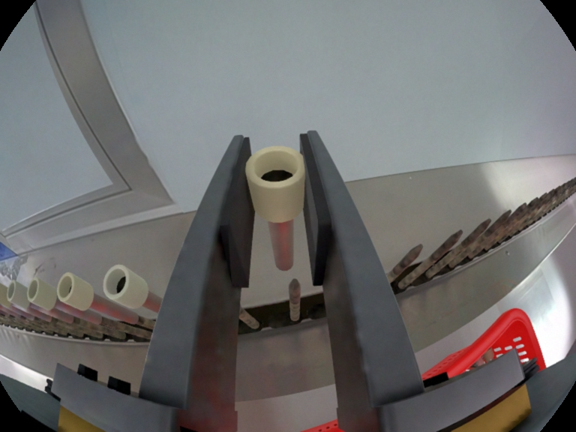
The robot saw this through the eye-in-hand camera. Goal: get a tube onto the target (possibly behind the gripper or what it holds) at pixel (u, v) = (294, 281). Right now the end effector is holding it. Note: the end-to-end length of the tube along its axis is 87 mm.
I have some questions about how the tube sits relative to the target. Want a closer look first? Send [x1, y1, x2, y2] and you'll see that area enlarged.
[240, 220, 340, 320]
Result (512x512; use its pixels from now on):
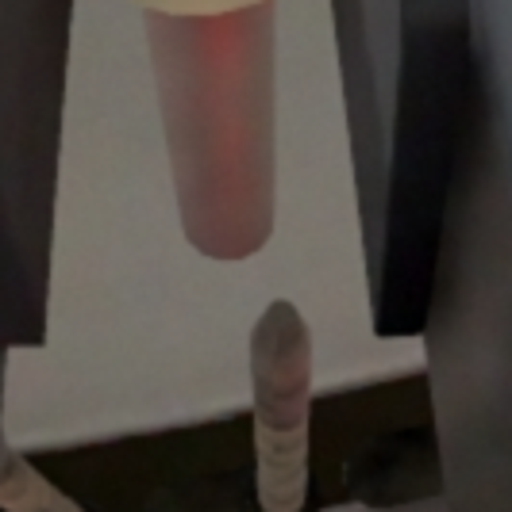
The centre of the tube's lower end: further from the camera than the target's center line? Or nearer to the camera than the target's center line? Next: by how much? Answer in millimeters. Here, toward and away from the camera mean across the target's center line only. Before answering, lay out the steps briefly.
Bottom at [228, 217], target at [281, 313]
Gap along the axis ≈ 6.1 mm
Pushed straight on, it lands at [230, 235]
Its miss has a component of 81.6 px further from the camera
Scale that way ≈ 7.04 px/mm
Offset = 81.6 / 7.04 = 11.6 mm
So: further, 11.6 mm
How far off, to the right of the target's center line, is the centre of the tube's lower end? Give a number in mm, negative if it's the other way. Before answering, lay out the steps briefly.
Bottom at [228, 217], target at [281, 313]
Gap along the axis ≈ 6.1 mm
Pushed straight on, it lands at [230, 235]
Its miss has a component of 45.8 px to the left
Scale that way ≈ 7.64 px/mm
Offset = 45.8 / 7.64 = 6.0 mm
So: -6.0
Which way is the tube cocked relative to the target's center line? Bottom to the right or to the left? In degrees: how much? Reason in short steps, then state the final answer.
Bottom at [228, 217]
50 mm back along its center line: [209, 9]
If it were straight, that would be at [205, 4]
The difference has a component of 3.5 px to the right
At about 10.92 px/mm, that's 3.5 / 10.92 = 0.3 mm
Its back end leans asin(0.3 / 50) = 0° that way
So: 0°
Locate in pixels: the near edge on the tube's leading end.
[230, 261]
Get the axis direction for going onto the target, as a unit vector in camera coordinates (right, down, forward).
[0.03, 0.57, 0.82]
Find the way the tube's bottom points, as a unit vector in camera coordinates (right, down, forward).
[0.02, 0.56, 0.83]
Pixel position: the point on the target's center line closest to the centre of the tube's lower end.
[280, 298]
